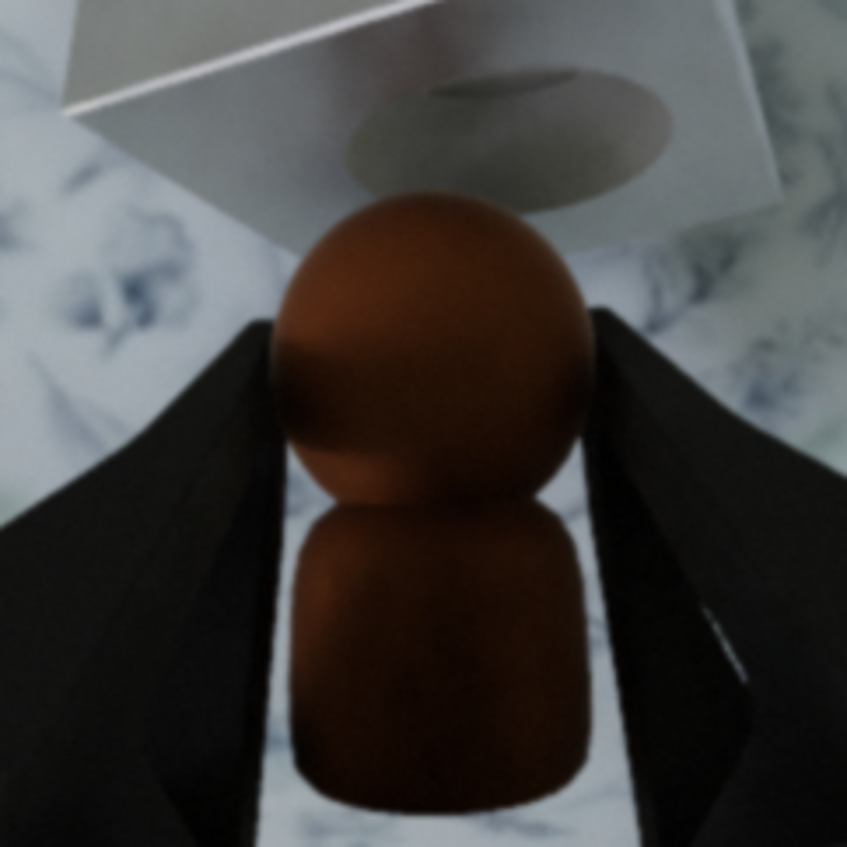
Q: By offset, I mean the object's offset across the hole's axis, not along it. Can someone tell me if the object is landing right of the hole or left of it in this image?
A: It's landing left of it.

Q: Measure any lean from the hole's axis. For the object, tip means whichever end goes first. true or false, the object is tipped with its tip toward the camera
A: true

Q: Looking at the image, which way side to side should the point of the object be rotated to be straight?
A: Left

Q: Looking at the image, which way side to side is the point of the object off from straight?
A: Right

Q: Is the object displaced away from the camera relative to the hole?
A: Yes

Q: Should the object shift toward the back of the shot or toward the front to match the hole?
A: Toward the front

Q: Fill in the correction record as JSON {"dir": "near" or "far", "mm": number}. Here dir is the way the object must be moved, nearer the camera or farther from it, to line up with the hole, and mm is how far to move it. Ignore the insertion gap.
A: {"dir": "near", "mm": 7}
